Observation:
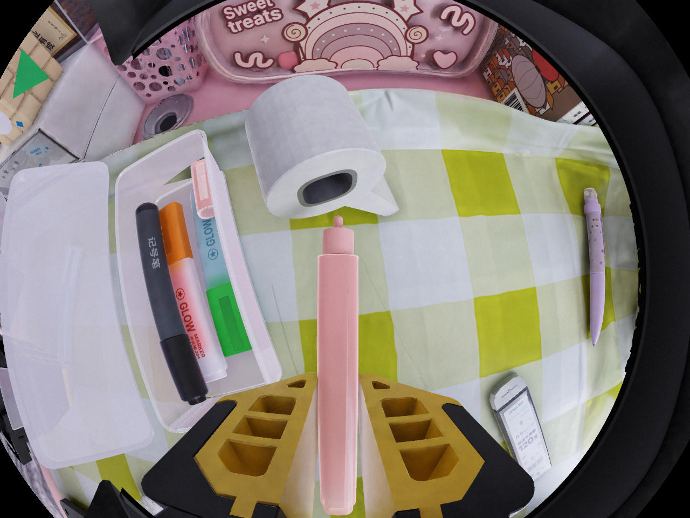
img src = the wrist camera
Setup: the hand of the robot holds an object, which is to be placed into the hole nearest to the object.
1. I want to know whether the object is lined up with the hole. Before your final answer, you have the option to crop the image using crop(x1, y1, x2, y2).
crop(260, 140, 530, 410)
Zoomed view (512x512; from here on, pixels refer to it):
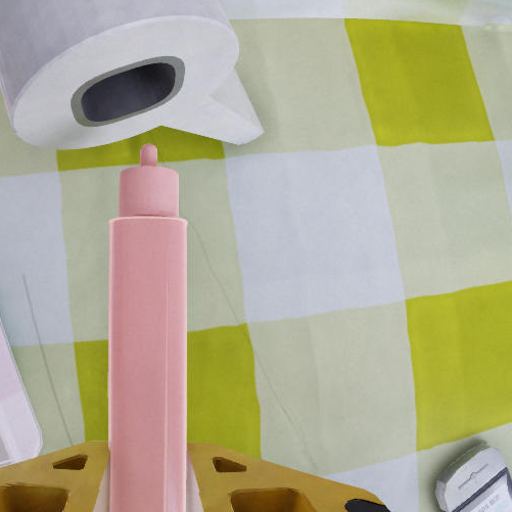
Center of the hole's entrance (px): [129, 93]
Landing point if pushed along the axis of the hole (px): [129, 95]

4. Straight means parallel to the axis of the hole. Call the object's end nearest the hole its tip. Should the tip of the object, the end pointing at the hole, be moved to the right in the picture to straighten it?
No

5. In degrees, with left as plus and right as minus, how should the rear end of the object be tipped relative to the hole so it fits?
-20°
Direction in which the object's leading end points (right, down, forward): [0.00, -0.98, 0.20]
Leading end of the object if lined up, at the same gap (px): [148, 142]
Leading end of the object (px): [148, 144]
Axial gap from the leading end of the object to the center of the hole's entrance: 11 mm

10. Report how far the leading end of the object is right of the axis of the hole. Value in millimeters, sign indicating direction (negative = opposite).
0
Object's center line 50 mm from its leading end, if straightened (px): [243, 389]

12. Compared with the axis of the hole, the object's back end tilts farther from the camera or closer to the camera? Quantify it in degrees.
Closer, 3°
